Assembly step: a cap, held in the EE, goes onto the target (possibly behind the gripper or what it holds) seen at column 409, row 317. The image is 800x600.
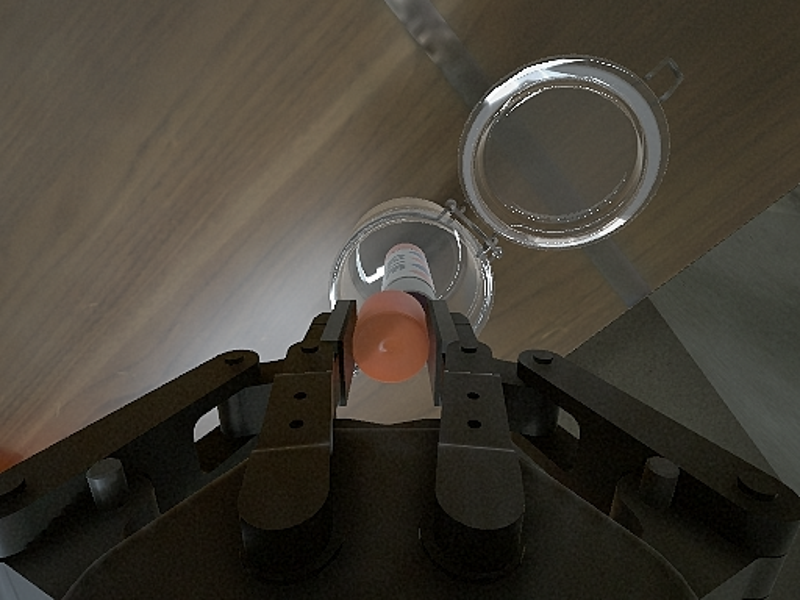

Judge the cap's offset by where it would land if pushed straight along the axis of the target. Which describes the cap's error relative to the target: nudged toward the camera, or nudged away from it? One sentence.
It's nudged toward the camera.
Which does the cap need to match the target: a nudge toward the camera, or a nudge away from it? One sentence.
It needs a nudge away from the camera.
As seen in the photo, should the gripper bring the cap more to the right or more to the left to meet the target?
It should bring it more to the right.
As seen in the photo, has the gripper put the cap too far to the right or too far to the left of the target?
It has put it too far to the left.
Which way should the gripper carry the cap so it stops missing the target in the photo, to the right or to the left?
It should carry it to the right.
